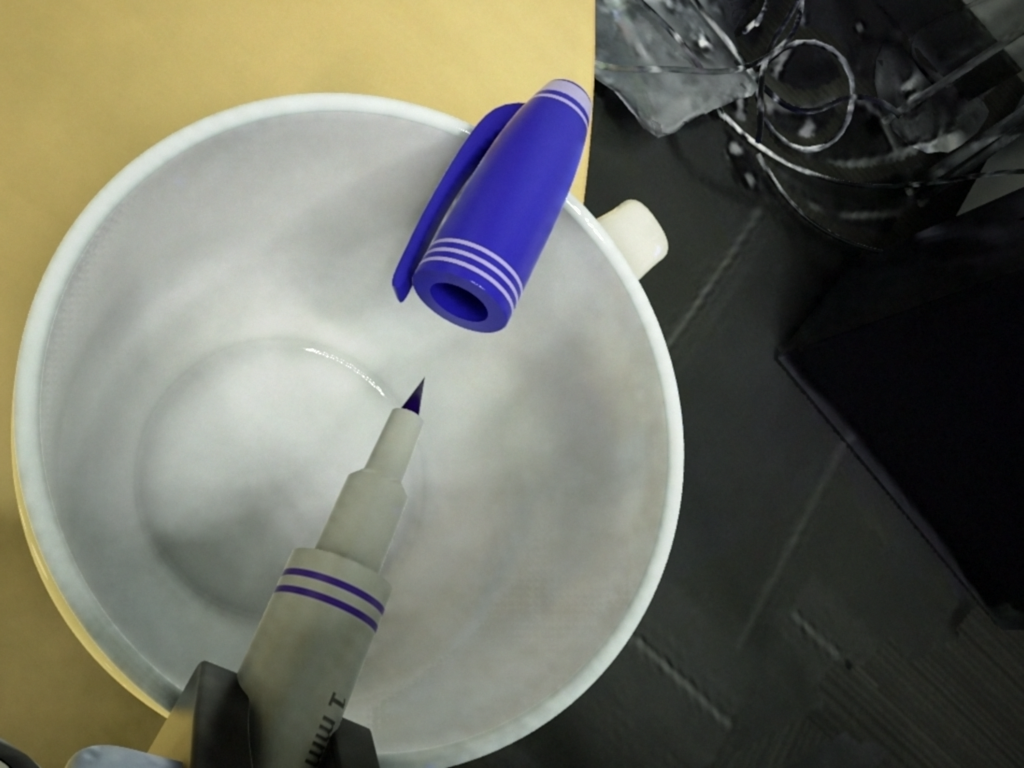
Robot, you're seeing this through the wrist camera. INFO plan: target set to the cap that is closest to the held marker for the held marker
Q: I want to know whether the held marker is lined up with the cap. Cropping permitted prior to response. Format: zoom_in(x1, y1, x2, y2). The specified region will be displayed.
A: zoom_in(220, 220, 570, 570)
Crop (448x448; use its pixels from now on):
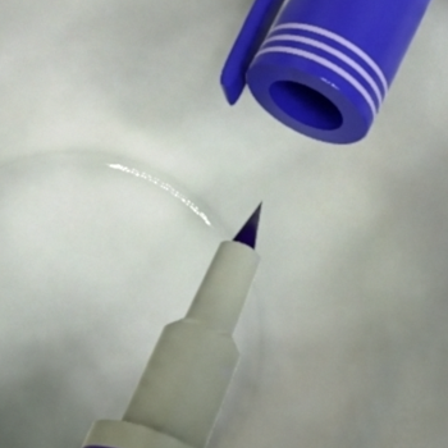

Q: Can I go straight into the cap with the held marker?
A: No. Tilt the held marker's back end 4.4 deg left and 5.1 deg away from the camera, pivoting on its leading end. Then guide it straight in.
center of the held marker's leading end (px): [262, 200]
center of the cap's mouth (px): [305, 105]
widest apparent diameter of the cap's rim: 82 px
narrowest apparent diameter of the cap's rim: 36 px
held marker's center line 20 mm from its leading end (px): [204, 336]
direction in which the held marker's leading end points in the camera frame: [0.31, -0.83, 0.47]
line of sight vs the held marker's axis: 63.6 deg
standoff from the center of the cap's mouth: 15.6 mm
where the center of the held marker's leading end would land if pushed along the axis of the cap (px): [313, 103]
